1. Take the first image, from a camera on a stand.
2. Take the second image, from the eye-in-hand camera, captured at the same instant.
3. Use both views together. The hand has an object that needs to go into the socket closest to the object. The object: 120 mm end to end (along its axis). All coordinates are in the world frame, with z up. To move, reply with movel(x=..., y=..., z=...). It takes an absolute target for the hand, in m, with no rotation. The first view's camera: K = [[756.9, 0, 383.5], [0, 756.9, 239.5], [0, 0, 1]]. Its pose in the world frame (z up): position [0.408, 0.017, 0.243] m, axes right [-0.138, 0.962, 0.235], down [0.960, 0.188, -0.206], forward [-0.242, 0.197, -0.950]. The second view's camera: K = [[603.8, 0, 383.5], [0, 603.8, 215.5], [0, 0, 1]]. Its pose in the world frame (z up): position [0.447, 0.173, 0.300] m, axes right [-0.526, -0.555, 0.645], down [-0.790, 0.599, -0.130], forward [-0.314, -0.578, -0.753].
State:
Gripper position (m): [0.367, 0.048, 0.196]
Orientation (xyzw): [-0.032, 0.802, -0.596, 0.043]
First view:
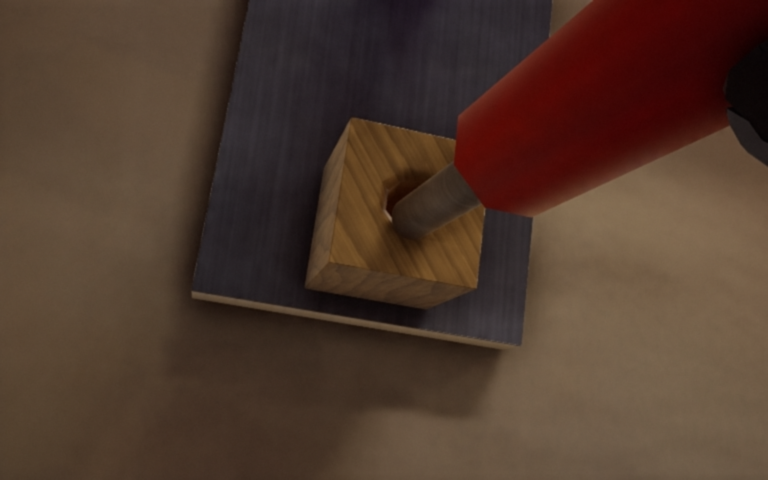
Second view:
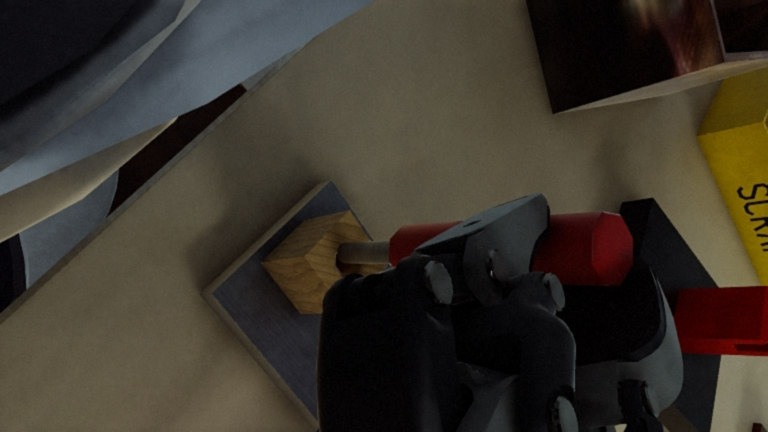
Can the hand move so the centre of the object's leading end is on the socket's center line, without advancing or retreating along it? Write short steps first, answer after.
Now at [0.367, 0.048, 0.196]
Move by [-0.004, 0.000, 0.000]
x: 0.367 - 0.004 = 0.363
y: 0.048 + 0.000 = 0.048
z: 0.196 + 0.000 = 0.196
Answer: movel(x=0.363, y=0.048, z=0.196)
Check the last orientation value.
[-0.032, 0.802, -0.596, 0.043]
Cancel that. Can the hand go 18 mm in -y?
movel(x=0.367, y=0.030, z=0.196)
